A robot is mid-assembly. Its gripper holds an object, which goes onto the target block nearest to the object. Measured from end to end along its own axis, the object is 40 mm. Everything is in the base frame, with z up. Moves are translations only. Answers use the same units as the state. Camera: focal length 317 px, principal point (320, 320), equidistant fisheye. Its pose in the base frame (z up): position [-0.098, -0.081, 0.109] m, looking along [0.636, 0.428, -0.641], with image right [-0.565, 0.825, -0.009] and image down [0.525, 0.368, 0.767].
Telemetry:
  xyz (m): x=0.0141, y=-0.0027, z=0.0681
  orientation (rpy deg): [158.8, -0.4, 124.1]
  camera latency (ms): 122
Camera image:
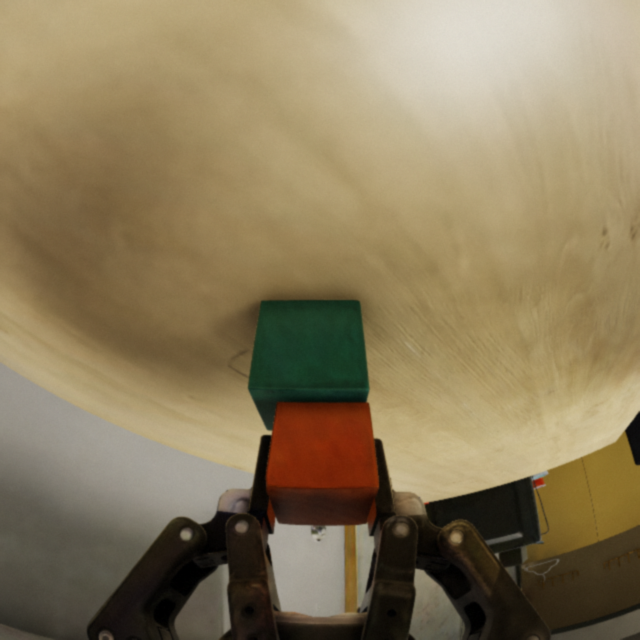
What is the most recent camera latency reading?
122 ms
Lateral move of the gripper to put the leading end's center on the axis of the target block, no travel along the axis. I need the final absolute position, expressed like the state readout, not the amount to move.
x=0.0177, y=-0.0074, z=0.0681
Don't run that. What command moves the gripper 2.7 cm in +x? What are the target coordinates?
x=0.0411, y=-0.0027, z=0.0681
